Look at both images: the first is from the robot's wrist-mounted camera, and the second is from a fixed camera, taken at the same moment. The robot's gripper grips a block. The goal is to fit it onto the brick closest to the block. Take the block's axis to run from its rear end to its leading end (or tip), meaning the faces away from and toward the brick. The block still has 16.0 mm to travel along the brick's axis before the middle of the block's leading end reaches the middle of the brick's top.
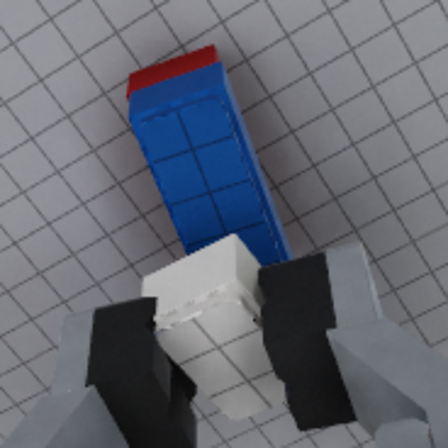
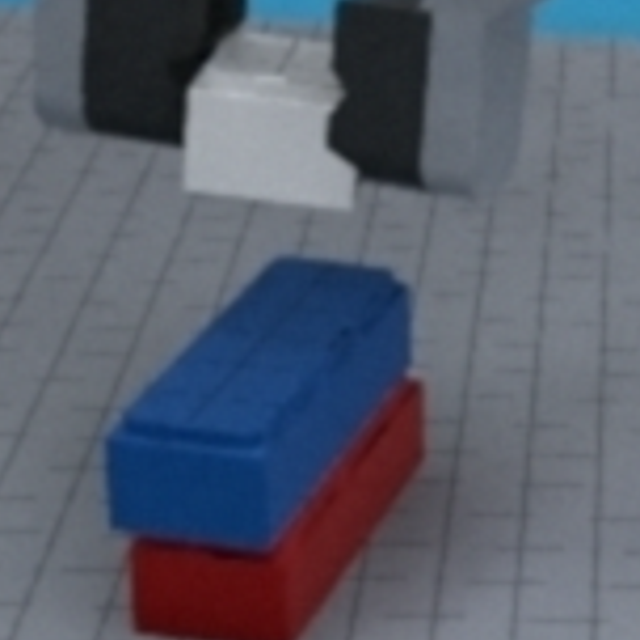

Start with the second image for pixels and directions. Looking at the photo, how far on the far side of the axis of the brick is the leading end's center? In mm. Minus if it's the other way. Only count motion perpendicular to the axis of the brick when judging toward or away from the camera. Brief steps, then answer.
The second image: leading end at x=280, y=174, brick at x=267, y=335
The first image: leading end at x=231, y=307, brick at x=226, y=233
Let g be the gap along the axis, d the offset away from the second image's camera, and s the offset to the right in the second image
s ≈ 1.9 mm
In the second image it looks 15.9 mm out along the axis: 0.93 g + 0.38 d = 15.9
In the first image it looks 0.0 mm across the axis (right is positive): 0.58 d - 0.82 s = 0.0
Solving: g = 16.0 mm, d = 2.7 mm
Final answer: 2.7

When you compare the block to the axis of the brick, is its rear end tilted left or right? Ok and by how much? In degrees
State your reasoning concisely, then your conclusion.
Leading end at x=280, y=174
10 mm back along its center line: x=287, y=72
If it were straight, that would be at x=277, y=75
The difference has a component of 10.0 px right
At about 10.52 px/mm, that's 10.0 / 10.52 = 1.0 mm
Its rear end leans asin(1.0 / 10) = 6° that way, so its leading end points left
Final answer: right, 6 degrees

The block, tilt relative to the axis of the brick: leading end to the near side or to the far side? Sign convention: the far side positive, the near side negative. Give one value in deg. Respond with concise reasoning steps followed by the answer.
If it were straight, the block would be seen about 71° from end-on
It's seen about 77° from end-on
Its rear end leans 77 - 71 = 6° to the far side, so its leading end points to the near side
Final answer: -6

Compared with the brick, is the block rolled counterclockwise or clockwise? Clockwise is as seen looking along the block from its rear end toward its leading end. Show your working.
Across its leading end, its midline runs from x=198, y=163 to x=361, y=184
Matched to the brick, that would run from x=203, y=160 to x=357, y=187
So it's rolled about 13° counterclockwise
Final answer: counterclockwise

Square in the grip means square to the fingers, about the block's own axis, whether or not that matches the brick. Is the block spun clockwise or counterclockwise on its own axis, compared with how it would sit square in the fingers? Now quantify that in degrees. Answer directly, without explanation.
counterclockwise, 14 degrees

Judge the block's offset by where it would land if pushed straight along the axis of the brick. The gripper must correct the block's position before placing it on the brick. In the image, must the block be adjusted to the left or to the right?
To the left

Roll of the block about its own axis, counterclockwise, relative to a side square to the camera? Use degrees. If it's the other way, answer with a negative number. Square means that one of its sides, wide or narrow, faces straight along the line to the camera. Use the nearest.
-5

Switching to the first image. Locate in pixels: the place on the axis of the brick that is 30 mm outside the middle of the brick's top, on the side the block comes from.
x=233, y=347

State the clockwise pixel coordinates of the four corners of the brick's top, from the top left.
x=134, y=125, x=220, y=95, x=308, y=330, x=231, y=352

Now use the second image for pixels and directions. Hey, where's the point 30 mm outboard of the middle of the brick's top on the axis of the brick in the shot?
x=256, y=42

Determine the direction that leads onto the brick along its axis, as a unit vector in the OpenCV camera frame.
[-0.09, 0.87, 0.48]

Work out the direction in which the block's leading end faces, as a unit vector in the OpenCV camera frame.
[-0.15, 0.92, 0.36]

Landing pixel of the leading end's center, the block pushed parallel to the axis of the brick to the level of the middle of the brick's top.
x=285, y=325

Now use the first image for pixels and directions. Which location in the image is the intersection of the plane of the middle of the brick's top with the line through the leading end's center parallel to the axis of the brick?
x=227, y=250

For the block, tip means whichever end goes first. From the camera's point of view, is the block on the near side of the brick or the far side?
The far side.

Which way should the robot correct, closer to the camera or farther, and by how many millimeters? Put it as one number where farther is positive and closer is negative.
-3.2 mm
